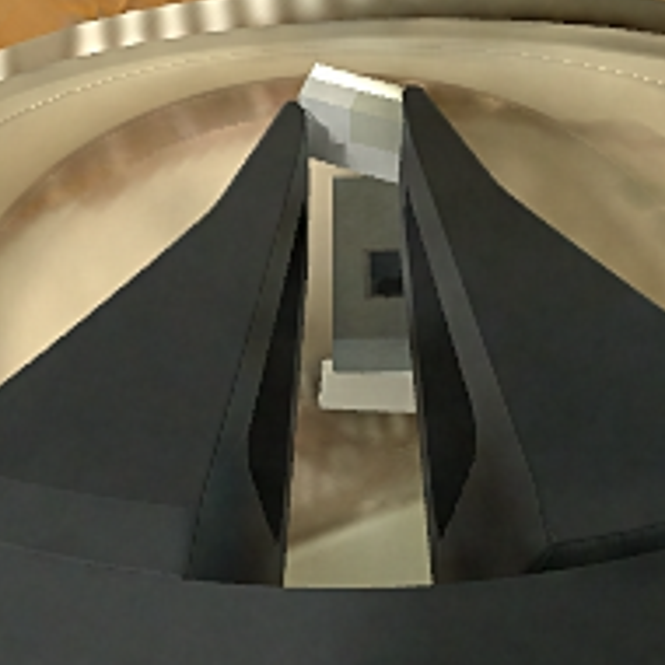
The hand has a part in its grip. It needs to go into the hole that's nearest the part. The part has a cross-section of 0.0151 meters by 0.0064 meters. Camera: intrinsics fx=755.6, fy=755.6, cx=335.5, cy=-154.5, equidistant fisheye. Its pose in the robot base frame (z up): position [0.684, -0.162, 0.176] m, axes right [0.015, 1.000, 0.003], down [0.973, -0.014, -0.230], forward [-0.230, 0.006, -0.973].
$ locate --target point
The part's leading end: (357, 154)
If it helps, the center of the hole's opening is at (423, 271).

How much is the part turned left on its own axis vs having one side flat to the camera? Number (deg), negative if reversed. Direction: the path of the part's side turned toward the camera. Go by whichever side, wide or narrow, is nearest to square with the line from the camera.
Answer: 19.3
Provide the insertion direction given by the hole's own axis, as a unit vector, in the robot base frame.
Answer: [0.81, 0.00, -0.58]
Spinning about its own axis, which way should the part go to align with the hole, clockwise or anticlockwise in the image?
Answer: It should go anticlockwise.
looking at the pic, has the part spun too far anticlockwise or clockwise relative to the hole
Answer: clockwise
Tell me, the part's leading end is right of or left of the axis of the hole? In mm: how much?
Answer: left, 12 mm
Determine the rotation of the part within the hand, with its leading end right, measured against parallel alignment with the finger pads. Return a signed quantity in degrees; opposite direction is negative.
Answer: 0.1
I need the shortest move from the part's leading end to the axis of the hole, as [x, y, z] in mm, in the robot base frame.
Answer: [1.7, 11.7, 2.4]
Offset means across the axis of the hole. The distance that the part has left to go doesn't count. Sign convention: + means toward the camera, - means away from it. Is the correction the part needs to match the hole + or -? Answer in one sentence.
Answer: The correction is +.
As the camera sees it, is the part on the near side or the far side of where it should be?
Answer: the far side
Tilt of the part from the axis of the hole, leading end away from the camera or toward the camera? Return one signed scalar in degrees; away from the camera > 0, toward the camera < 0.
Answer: 9.0
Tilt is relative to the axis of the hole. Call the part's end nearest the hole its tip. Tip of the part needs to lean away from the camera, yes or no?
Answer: No
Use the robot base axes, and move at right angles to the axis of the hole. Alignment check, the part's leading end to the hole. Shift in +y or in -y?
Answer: +y
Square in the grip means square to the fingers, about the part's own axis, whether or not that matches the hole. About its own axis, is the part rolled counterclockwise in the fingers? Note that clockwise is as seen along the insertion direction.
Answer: no
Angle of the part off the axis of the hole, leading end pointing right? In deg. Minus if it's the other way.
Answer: -0.5
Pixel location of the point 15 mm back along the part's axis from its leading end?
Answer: (357, 93)
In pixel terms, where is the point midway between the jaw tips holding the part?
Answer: (353, 124)
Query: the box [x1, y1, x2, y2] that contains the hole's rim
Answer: [368, 246, 480, 296]
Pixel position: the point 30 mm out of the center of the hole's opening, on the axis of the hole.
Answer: (436, 157)
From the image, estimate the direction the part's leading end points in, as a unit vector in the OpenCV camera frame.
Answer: [0.02, 0.85, 0.52]
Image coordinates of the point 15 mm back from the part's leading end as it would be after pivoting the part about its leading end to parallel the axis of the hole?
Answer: (357, 81)
